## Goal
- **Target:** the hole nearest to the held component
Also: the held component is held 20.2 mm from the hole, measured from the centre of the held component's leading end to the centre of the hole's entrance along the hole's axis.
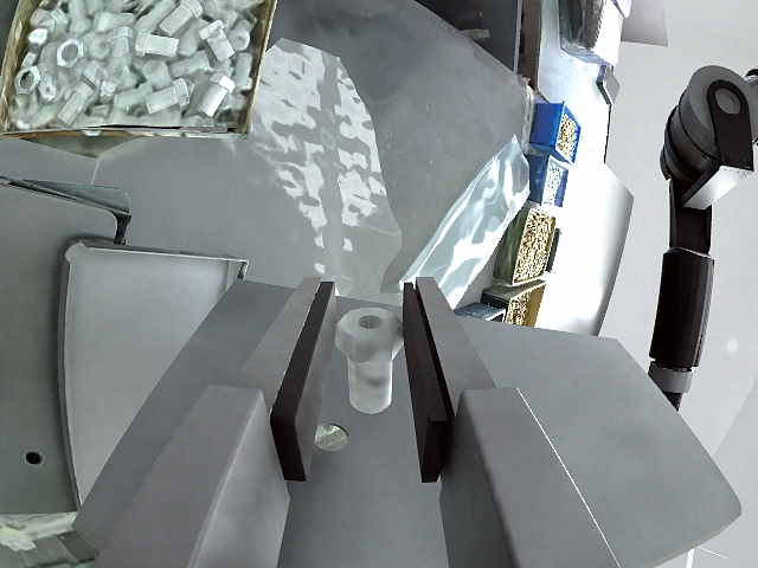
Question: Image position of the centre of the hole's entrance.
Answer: (330, 436)

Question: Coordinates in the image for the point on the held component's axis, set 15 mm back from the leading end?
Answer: (370, 356)

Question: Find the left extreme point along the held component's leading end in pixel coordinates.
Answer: (350, 398)

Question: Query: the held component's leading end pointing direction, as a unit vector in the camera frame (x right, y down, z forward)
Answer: [-0.01, 0.90, 0.44]

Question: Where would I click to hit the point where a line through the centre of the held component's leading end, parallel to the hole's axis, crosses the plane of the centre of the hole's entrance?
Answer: (359, 445)

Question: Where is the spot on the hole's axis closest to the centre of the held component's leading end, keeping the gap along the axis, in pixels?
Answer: (337, 390)

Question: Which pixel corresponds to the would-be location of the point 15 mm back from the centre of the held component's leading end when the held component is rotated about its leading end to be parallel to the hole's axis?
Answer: (381, 357)

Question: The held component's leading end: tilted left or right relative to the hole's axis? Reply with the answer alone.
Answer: Right

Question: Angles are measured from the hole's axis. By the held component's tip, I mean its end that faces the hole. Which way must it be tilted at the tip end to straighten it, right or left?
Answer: left

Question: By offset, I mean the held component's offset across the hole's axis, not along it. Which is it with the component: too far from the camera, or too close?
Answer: Too close to the camera, 1.1 mm.

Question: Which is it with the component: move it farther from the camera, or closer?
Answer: Move it farther from the camera, 1.1 mm.
